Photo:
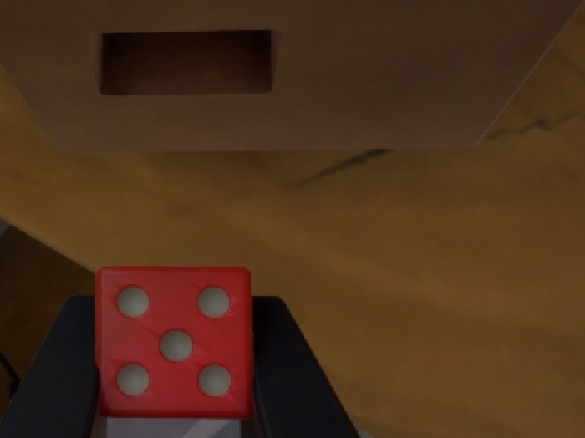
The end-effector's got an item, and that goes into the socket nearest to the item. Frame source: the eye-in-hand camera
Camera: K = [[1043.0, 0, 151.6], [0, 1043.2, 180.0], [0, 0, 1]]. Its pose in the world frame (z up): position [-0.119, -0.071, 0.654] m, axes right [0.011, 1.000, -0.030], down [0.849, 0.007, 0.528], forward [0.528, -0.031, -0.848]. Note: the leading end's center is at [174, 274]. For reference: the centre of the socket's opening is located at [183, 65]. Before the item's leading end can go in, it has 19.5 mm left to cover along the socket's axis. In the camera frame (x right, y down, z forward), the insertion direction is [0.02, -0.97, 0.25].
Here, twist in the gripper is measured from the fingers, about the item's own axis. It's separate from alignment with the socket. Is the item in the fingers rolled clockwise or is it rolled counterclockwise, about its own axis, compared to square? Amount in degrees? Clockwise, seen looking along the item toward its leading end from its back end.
Counterclockwise, 4°
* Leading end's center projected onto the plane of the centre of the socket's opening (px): [176, 99]
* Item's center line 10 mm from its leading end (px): [173, 371]
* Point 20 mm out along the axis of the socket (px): [182, 262]
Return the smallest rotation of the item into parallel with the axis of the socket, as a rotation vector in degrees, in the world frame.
[0, -2, 0]
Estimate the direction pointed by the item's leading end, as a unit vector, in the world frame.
[-0.71, 0.00, -0.70]
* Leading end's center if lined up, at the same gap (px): [182, 257]
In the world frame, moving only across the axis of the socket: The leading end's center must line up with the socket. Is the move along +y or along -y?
+y
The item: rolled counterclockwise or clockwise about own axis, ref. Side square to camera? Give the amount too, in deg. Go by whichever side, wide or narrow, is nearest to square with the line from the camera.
Counterclockwise, 3°
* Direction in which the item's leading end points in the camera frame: [0.01, -0.98, 0.22]
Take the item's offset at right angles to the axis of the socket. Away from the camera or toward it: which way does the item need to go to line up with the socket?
toward
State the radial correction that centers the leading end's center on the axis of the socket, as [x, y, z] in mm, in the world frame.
[-7.6, 0.8, 7.2]
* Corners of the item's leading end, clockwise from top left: [91, 265], [250, 265], [248, 283], [107, 282]
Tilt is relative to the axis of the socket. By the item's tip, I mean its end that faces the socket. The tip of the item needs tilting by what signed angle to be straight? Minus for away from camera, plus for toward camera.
-2°
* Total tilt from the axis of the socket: 2°
